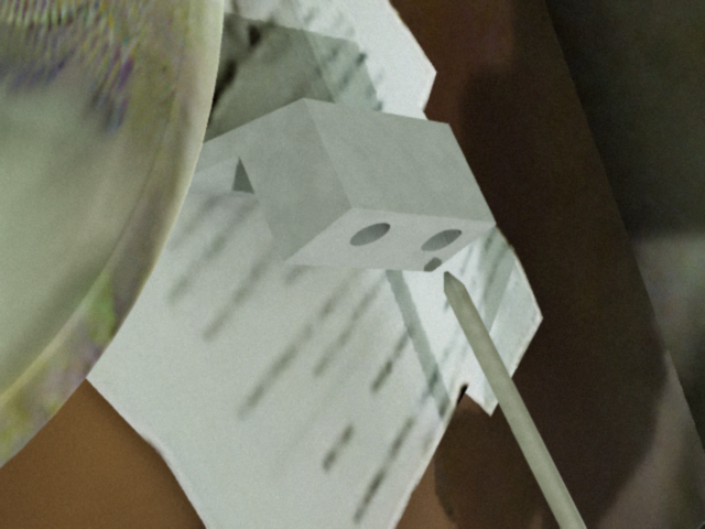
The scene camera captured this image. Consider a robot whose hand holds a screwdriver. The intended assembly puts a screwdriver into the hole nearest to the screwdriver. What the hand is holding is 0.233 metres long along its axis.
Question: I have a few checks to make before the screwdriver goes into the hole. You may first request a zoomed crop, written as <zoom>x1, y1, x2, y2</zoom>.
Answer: <zoom>360, 180, 510, 330</zoom>
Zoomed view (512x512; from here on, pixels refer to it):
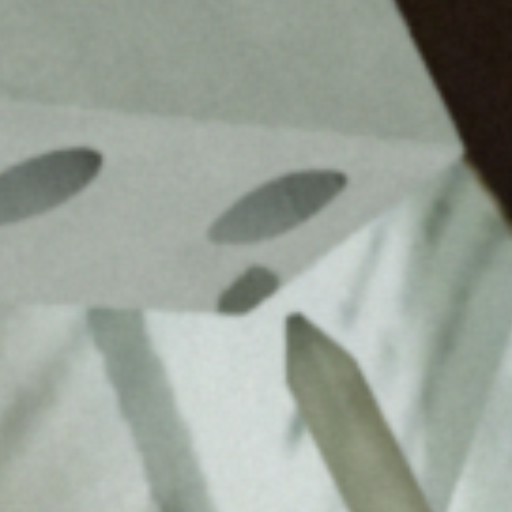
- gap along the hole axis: 7.2 mm
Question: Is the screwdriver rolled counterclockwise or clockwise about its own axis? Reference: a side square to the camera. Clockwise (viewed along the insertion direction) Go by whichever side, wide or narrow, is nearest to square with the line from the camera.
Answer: counterclockwise
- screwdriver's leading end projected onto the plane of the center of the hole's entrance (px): [255, 235]
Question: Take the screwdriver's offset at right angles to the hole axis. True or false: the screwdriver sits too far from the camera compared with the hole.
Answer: True
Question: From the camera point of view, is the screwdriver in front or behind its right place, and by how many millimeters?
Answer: Behind, 3.6 mm
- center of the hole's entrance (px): [276, 207]
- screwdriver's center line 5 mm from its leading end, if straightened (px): [318, 371]
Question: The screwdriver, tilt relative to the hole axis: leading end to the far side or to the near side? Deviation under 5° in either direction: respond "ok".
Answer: ok
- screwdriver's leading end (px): [292, 315]
